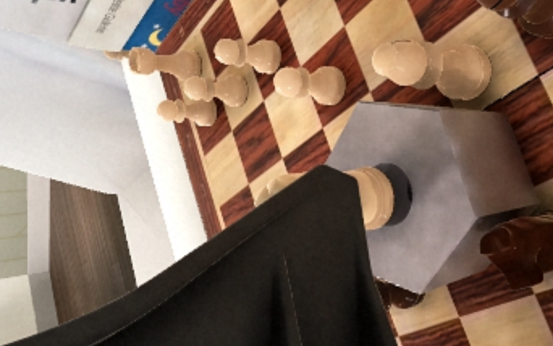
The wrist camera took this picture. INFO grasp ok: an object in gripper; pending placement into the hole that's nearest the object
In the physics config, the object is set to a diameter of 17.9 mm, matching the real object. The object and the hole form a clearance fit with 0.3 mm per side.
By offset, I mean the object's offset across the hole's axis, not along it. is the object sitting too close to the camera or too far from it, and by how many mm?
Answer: too far from the camera, 1.8 mm
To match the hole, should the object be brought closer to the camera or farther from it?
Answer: Closer
